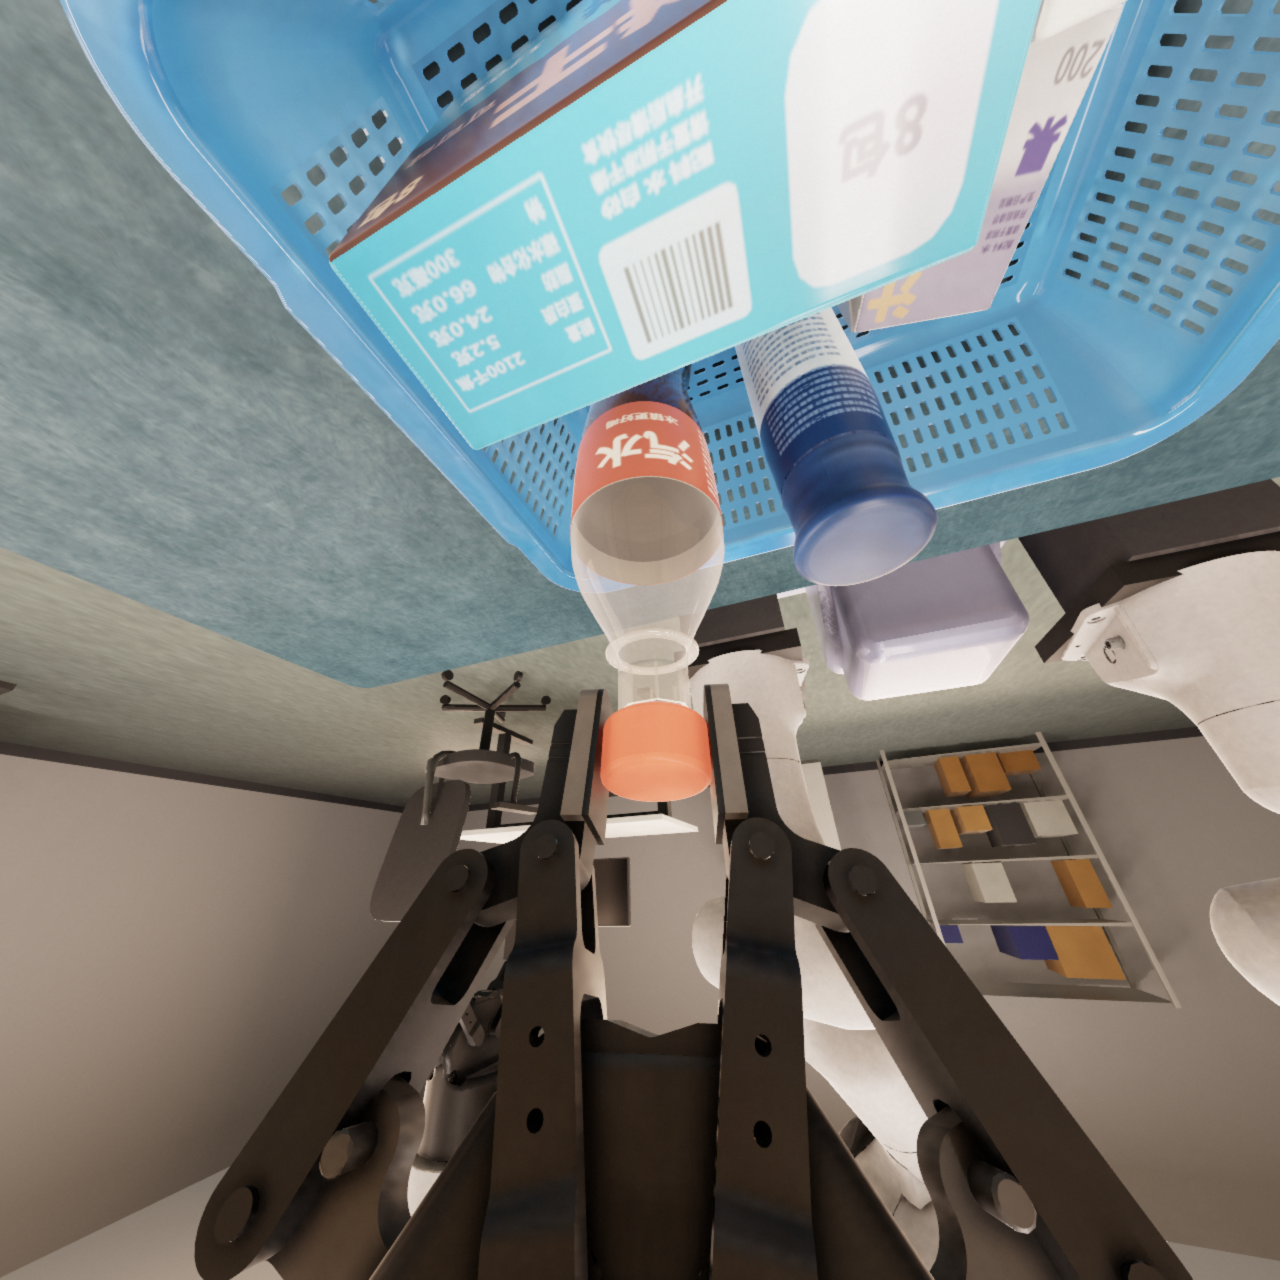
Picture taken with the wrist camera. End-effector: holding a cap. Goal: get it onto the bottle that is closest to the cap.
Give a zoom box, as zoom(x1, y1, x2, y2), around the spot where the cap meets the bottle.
zoom(520, 610, 760, 850)
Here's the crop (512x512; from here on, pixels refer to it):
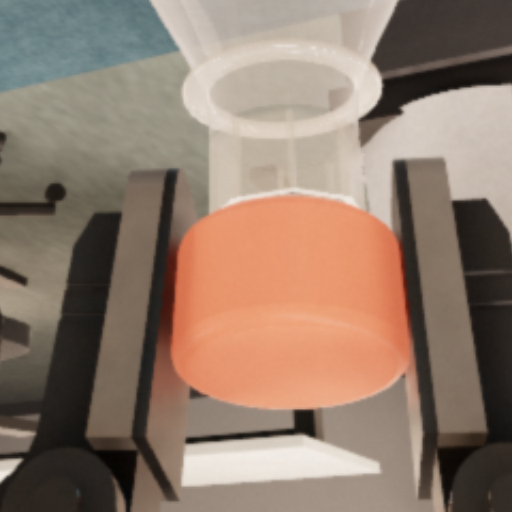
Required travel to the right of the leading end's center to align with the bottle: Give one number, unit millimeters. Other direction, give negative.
+0.2
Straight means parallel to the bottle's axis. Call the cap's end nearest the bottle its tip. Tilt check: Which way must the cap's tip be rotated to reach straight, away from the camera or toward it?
The tip must be rotated 11° toward the camera.
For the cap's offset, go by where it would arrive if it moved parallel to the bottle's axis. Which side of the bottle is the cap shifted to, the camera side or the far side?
The camera side, 15.0 mm.
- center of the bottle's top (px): (288, 217)
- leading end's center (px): (288, 248)
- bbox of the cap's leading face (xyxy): [179, 189, 398, 298]
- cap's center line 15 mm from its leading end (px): (291, 358)
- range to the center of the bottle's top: 14.1 cm
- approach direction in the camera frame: [-0.03, -0.87, 0.50]
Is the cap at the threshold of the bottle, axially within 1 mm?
no
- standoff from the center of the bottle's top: 9.9 mm
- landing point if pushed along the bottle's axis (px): (285, 180)
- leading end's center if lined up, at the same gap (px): (291, 281)
